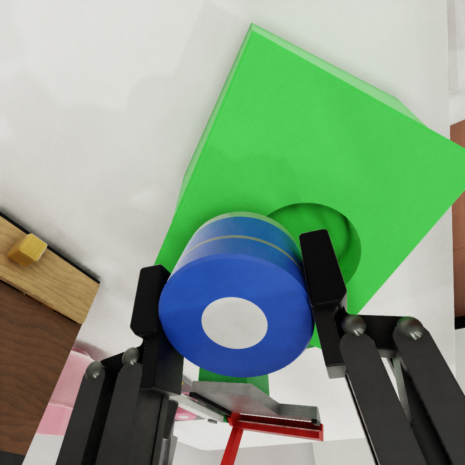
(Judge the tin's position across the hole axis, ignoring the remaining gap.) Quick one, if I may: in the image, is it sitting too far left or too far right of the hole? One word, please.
left
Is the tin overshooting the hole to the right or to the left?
left
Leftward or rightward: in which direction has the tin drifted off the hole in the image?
Leftward
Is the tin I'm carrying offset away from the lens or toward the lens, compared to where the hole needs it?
It's offset toward the lens.
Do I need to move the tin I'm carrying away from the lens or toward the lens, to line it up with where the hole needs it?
I need to move it away from the lens.
